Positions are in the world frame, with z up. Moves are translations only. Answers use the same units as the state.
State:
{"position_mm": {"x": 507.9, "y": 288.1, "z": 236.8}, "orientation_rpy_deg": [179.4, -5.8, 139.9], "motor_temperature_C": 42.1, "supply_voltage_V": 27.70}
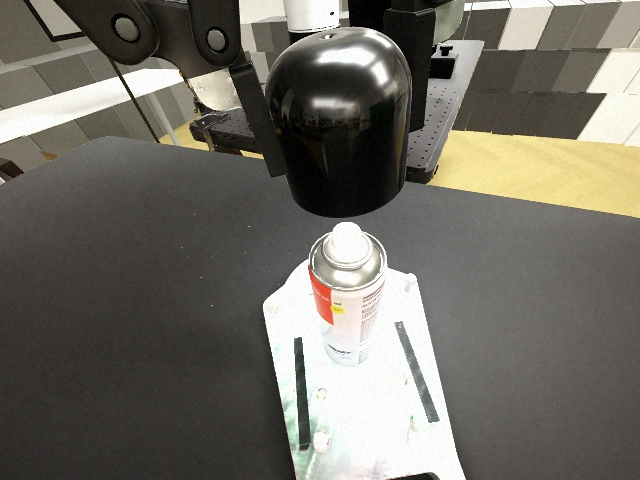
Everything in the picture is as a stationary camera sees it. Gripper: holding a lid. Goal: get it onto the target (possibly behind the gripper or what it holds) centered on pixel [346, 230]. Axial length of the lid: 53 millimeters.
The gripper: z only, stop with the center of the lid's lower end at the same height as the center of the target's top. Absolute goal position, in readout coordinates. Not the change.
{"x": 507.9, "y": 288.1, "z": 199.1}
